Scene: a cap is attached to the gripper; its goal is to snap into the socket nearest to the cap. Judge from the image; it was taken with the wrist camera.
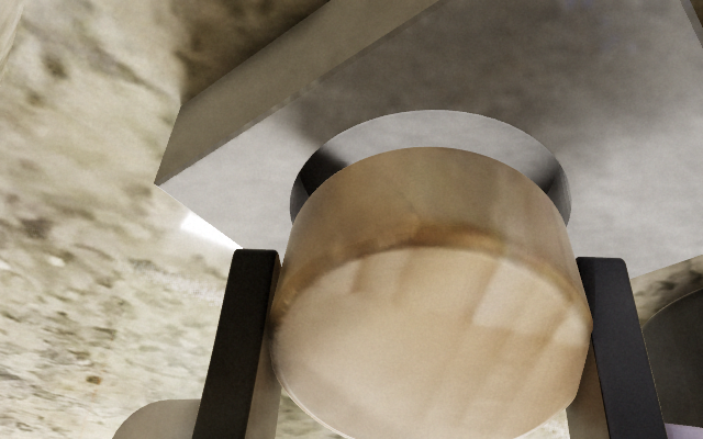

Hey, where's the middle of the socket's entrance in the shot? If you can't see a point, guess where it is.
[427, 218]
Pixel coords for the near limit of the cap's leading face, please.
[423, 144]
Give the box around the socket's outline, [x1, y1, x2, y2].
[289, 110, 570, 297]
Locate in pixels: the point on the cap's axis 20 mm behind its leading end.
[426, 349]
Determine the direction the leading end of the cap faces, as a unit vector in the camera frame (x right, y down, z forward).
[0.08, -0.60, 0.80]
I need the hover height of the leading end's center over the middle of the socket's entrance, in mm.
13 mm
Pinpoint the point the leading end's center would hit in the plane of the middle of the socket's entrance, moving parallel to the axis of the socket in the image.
[424, 210]
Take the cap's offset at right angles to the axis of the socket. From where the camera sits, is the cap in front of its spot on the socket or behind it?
in front
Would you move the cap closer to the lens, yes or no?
No
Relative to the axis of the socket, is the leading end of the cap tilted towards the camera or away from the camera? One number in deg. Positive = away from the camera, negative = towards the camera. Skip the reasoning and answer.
12
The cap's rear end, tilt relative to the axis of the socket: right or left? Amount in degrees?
Left, 1 degree
